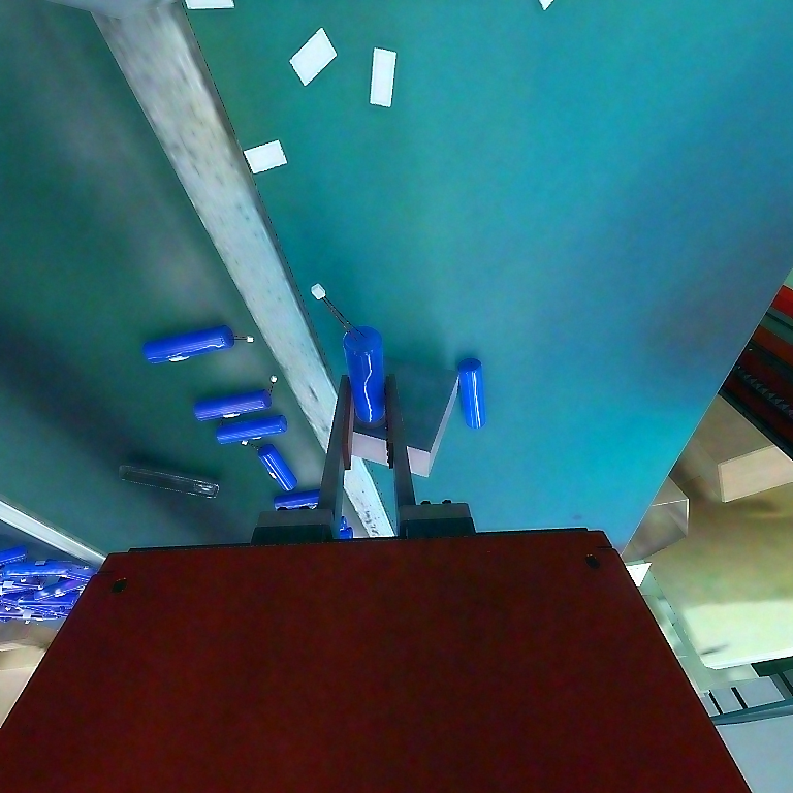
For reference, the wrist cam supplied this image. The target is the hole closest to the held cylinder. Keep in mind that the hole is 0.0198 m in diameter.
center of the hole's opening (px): (371, 416)
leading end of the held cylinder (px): (370, 410)
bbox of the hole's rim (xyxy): [355, 405, 387, 428]
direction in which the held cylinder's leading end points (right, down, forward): [0.00, 0.53, 0.85]
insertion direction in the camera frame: [0.02, 0.74, 0.68]
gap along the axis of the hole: 5 mm
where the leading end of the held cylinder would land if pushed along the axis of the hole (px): (370, 416)
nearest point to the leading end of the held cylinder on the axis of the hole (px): (371, 410)
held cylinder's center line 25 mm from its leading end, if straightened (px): (367, 379)
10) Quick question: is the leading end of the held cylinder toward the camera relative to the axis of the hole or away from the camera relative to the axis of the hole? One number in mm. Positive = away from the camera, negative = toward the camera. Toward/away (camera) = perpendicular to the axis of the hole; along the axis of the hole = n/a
0
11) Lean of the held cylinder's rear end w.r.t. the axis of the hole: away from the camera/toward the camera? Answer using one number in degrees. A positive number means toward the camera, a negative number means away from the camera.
16
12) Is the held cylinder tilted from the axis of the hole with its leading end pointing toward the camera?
no
